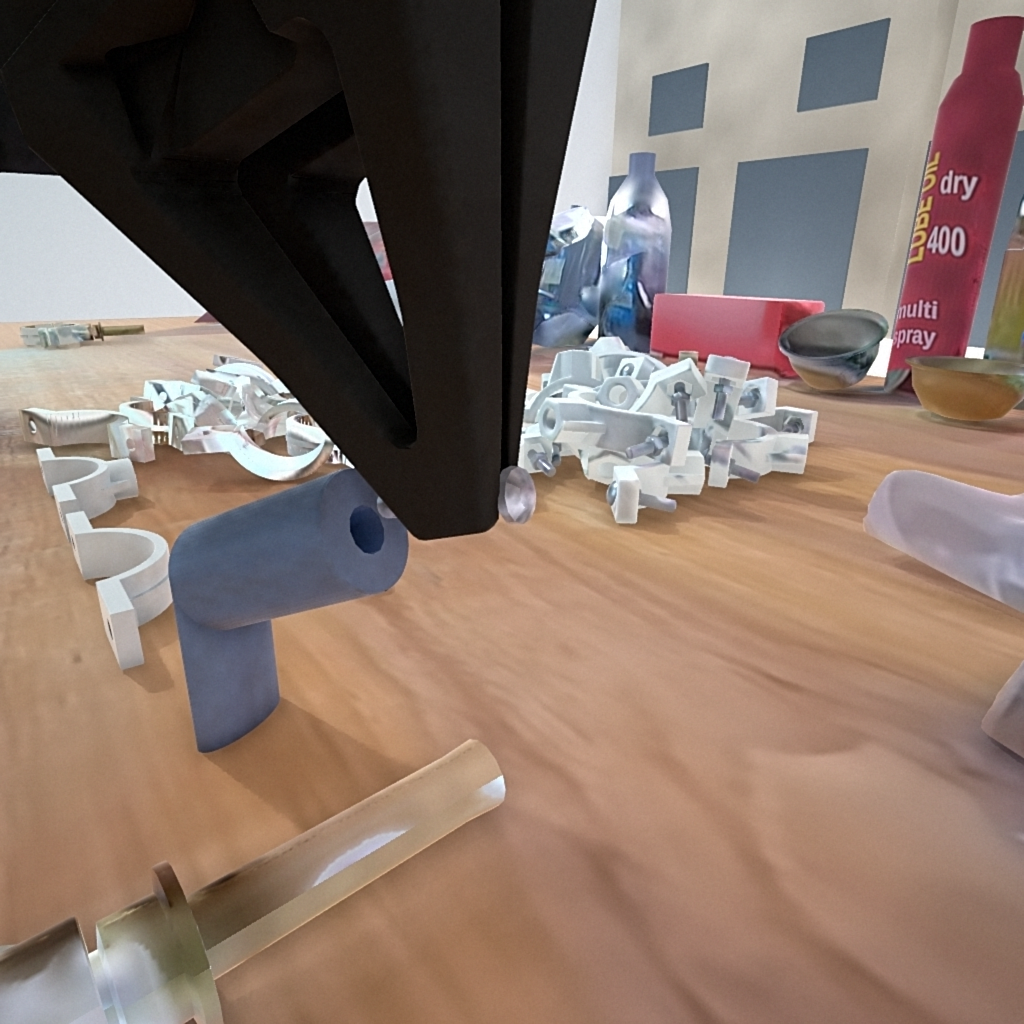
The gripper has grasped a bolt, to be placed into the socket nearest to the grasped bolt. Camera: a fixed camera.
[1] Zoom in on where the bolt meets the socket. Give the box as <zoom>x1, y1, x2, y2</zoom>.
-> <zoom>260, 360, 590, 690</zoom>
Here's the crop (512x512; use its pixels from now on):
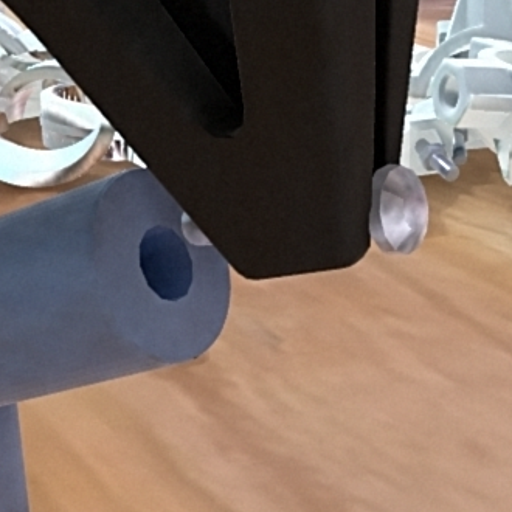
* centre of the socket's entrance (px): [166, 263]
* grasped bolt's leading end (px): [196, 224]
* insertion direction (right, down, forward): [-0.85, 0.24, 0.48]
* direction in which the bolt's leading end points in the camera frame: [-0.83, 0.04, 0.55]
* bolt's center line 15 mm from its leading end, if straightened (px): [310, 188]
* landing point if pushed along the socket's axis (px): [138, 242]
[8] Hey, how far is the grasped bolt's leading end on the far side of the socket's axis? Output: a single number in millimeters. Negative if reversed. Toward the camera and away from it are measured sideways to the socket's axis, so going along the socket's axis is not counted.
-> -4
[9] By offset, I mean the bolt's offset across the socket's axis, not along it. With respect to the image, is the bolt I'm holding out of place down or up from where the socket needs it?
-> up
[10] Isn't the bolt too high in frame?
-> Yes
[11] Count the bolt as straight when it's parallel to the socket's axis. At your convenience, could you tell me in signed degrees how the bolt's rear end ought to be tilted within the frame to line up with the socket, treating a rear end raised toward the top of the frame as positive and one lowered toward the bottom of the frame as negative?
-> +10°
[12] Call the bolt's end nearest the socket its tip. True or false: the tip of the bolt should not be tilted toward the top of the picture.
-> True
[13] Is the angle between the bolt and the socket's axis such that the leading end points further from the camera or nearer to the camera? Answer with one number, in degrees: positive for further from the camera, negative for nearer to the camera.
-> 6
